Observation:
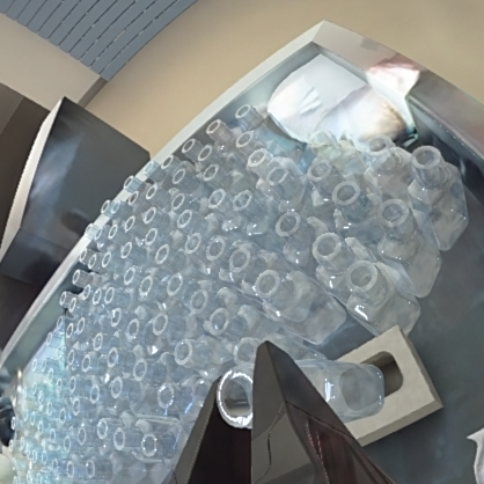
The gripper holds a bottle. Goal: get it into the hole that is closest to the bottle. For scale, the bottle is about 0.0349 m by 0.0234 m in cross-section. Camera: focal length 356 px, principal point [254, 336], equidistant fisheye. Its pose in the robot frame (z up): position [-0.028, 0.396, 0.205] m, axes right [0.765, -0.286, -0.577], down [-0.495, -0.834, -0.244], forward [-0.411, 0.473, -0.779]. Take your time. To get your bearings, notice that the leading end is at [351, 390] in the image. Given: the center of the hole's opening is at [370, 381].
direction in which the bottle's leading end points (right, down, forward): [0.63, 0.10, 0.77]

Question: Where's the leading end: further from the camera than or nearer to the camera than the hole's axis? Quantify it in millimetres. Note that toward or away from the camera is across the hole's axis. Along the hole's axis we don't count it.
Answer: nearer, 3.2 mm

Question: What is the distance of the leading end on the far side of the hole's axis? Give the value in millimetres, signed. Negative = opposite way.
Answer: -3.2

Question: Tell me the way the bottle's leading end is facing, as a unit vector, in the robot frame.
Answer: [0.11, 0.10, -0.99]
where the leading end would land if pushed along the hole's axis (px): [369, 396]

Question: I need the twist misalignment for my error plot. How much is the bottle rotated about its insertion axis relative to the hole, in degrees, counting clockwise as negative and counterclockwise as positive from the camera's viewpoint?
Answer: -26°

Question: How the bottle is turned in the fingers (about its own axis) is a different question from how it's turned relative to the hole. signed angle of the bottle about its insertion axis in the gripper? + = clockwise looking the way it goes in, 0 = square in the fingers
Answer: +29°

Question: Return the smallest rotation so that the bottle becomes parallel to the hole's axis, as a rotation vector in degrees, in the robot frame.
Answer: [-6, 6, 0]
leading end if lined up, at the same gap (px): [351, 372]
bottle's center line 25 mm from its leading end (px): [327, 392]
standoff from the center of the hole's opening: 30.3 mm

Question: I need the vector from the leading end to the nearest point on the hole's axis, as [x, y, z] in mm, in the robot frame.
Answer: [3.9, 8.0, 0.0]

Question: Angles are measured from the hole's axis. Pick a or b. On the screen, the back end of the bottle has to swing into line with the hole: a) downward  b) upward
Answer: b

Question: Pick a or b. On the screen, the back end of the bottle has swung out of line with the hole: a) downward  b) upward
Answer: a
